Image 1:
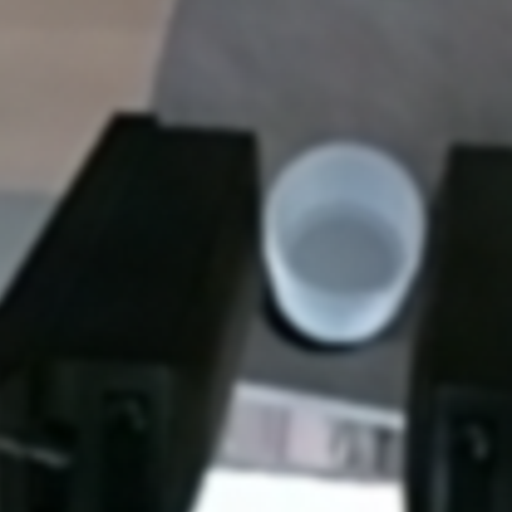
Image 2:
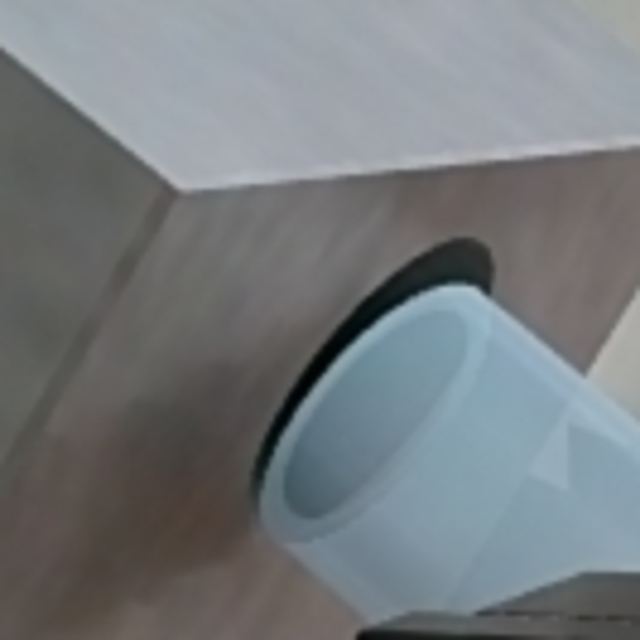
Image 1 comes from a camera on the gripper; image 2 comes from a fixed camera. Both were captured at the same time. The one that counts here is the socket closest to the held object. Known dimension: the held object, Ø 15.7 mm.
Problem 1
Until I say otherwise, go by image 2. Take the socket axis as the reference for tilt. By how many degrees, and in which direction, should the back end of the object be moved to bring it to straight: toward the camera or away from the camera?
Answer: 3.7°, away from the camera
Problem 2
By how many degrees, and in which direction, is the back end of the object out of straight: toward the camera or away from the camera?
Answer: 3.7°, toward the camera
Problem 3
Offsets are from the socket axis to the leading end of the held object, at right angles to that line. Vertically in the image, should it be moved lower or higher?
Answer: Higher
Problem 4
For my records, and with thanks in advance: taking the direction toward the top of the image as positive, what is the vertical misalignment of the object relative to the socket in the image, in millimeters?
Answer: -1 mm
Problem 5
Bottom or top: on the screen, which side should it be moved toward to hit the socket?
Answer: top
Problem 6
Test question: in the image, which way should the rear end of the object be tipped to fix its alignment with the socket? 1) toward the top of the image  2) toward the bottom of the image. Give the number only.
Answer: 1
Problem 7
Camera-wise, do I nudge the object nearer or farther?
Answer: farther
